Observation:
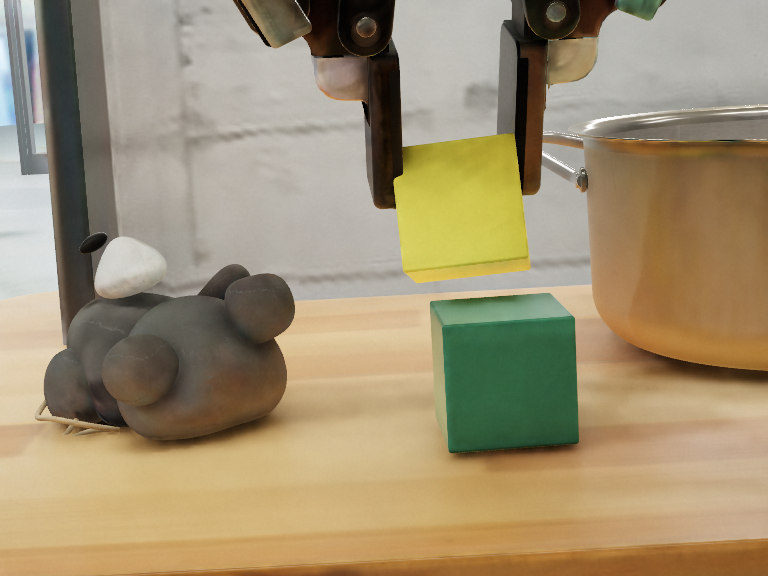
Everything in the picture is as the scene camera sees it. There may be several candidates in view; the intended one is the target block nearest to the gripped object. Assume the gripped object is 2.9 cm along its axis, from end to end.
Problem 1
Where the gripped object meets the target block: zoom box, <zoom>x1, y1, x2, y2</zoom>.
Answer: <zoom>280, 10, 640, 370</zoom>
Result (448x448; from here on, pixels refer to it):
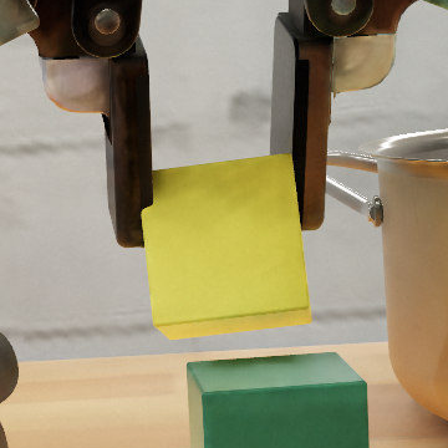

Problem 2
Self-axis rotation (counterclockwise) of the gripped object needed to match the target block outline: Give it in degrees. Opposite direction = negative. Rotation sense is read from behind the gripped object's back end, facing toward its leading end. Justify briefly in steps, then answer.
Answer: Across its leading end, its midline runs from (161, 334) to (311, 316)
Matched to the target block, that would run from (160, 332) to (310, 317)
So it's rolled about 10° clockwise
Final answer: 10

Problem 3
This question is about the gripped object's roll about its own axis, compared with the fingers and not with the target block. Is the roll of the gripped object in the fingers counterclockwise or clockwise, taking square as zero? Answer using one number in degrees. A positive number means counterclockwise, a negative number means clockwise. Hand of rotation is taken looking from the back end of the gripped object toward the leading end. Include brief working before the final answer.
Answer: Across its leading end, its midline runs from (161, 334) to (311, 316)
Square in the fingers, that would run from (160, 332) to (310, 318)
So it's rolled about 10° clockwise
Final answer: -10

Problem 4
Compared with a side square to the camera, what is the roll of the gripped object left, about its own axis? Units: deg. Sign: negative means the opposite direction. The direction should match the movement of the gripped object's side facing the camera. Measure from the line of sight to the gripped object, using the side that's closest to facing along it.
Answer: 3

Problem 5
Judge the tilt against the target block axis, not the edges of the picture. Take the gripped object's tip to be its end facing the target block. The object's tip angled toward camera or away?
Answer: toward

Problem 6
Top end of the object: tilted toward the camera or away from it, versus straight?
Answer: Away

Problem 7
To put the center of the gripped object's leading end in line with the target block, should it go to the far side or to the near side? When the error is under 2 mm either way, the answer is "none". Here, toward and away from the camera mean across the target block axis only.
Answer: near side

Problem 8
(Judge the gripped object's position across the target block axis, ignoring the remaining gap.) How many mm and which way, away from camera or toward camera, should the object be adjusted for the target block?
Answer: 16.4 mm toward the camera.

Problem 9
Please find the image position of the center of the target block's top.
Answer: (272, 370)

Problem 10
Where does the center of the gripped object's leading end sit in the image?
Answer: (235, 325)

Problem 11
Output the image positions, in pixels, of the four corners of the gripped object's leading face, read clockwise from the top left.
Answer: (152, 327), (309, 308), (312, 323), (168, 340)

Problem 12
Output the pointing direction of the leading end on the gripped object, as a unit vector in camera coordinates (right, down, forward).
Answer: [0.10, 0.99, -0.10]

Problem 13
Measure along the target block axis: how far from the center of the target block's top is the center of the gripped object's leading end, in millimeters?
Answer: 5.8 mm

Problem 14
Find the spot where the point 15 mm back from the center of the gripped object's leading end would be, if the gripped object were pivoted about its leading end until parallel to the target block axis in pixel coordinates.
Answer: (232, 247)

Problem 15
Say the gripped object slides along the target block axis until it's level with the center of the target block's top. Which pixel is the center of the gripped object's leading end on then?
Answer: (237, 355)
